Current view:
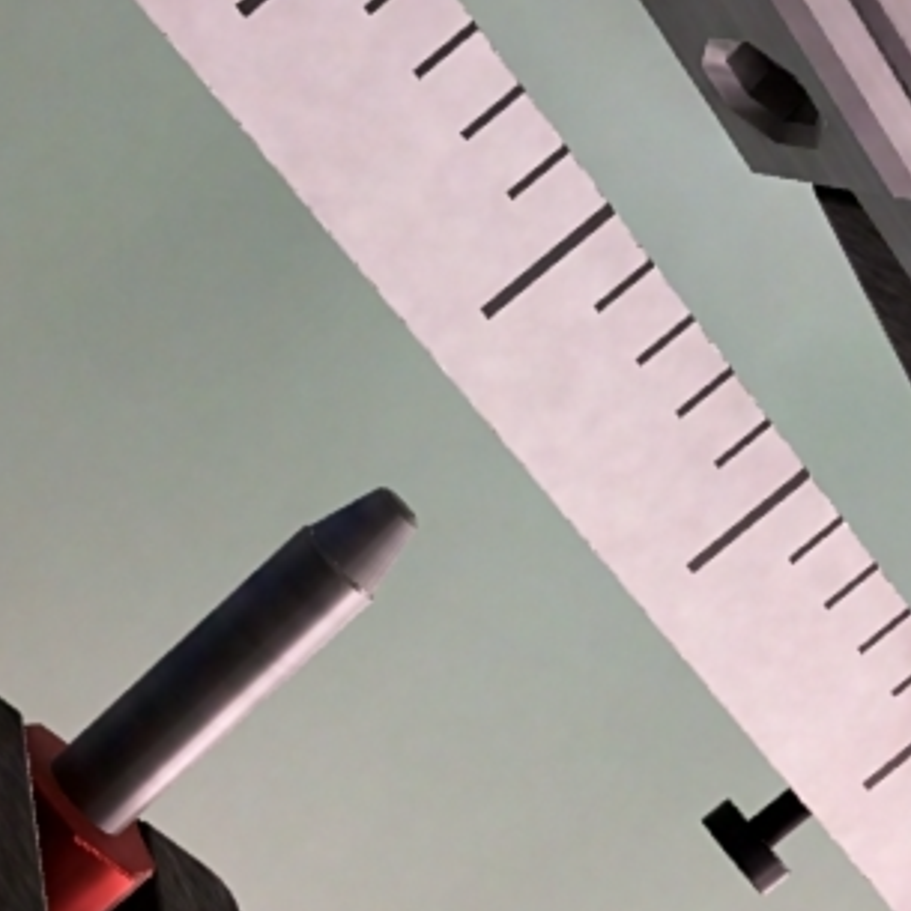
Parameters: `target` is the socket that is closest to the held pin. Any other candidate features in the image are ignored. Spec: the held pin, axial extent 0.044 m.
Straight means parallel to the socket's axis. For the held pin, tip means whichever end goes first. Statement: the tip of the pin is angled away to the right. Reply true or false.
true
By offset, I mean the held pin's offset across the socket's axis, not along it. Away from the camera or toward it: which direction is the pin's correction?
Toward the camera.
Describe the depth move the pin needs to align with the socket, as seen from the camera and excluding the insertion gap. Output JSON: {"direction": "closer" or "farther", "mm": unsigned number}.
{"direction": "closer", "mm": 8.8}
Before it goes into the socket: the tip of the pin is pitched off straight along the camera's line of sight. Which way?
Toward the lens
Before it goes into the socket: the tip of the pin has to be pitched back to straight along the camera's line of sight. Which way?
Away from the lens
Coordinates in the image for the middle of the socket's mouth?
(764, 92)
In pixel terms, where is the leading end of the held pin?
(402, 503)
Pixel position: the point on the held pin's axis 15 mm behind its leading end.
(182, 707)
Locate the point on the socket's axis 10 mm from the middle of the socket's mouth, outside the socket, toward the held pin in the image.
(635, 239)
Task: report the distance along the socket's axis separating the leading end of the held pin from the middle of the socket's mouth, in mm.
24.8
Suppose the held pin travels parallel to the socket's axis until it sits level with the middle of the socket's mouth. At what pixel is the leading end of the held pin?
(712, 149)
